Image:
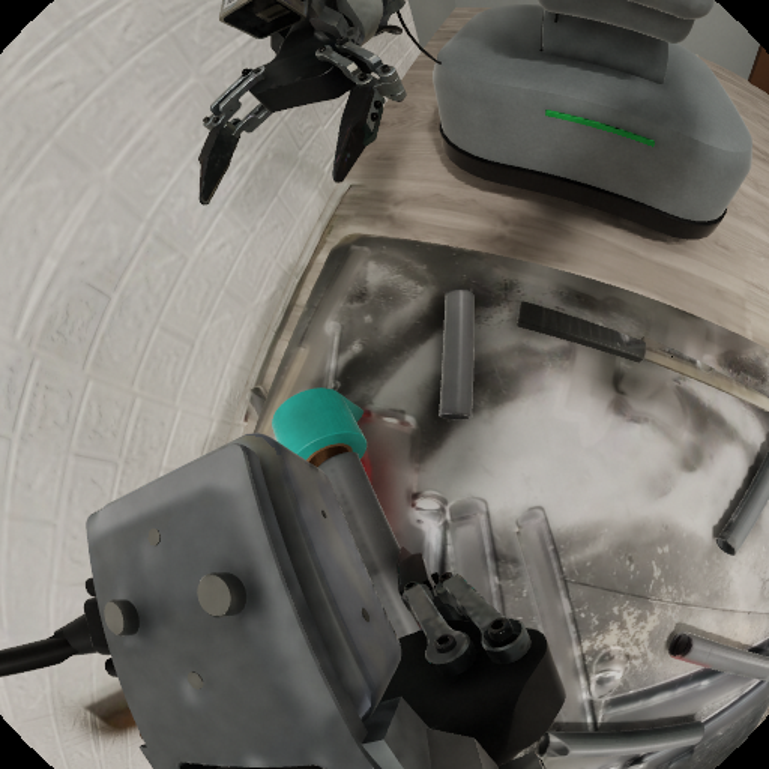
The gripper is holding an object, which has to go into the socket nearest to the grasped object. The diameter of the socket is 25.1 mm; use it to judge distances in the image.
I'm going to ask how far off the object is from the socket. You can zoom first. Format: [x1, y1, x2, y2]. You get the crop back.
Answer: [230, 380, 440, 590]
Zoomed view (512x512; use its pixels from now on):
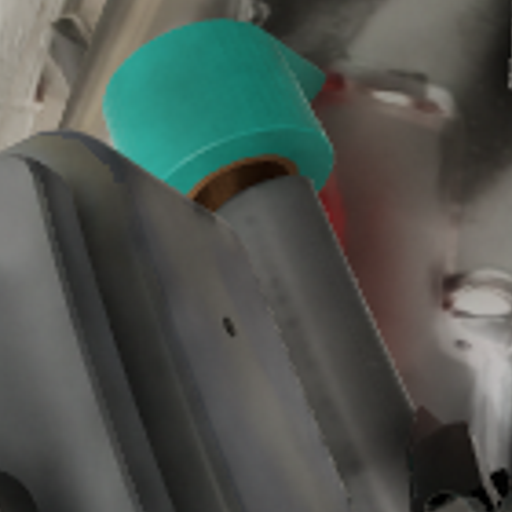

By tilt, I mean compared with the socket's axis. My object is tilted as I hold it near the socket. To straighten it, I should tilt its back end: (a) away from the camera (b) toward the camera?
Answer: b

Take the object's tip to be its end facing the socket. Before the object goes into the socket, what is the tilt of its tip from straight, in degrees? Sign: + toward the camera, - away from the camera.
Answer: +9°

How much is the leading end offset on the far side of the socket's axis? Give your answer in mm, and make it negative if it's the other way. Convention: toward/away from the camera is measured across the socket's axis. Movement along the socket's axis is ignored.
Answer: -0.2

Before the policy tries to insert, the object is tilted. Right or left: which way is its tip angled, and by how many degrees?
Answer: Right, 3 degrees
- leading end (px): (263, 200)
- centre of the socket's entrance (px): (240, 194)
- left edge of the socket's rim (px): (192, 216)
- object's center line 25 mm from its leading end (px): (304, 297)
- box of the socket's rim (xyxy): [190, 161, 289, 225]
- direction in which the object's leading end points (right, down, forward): [-0.40, -0.79, 0.47]
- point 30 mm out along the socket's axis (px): (291, 303)
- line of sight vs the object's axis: 71°
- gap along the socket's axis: 4.1 mm
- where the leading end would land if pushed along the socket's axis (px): (257, 186)
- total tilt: 9°
